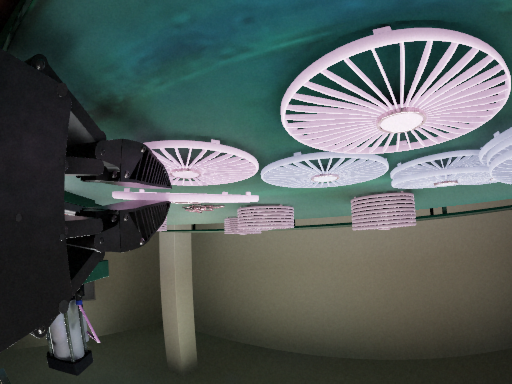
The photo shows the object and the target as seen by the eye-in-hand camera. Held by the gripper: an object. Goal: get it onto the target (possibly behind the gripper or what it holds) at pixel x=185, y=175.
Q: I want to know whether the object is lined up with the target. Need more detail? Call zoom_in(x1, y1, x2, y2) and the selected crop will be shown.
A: zoom_in(70, 90, 270, 290)
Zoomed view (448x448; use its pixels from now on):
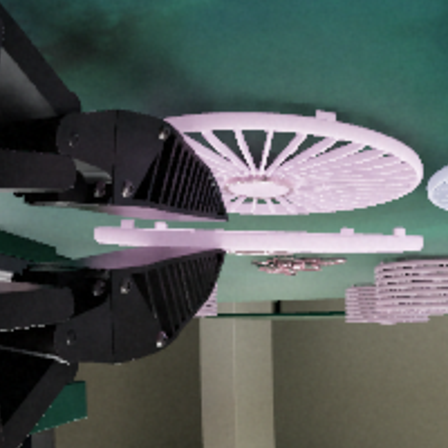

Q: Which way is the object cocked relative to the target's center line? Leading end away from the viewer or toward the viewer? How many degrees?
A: 9.7° toward

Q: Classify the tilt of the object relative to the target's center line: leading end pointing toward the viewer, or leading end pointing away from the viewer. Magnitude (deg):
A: 9.7° toward

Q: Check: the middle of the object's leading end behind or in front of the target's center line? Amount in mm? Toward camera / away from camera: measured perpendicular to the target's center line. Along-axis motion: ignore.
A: Can't tell exactly from this view: somewhere between 7.0 mm in front and 10.0 mm behind. I'd look again from closer, or from another side.
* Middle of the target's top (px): (258, 191)
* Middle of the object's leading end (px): (258, 225)
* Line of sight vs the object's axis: 89.6°
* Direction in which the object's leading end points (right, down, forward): [0.03, -1.00, 0.01]
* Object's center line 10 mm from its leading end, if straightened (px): (258, 247)
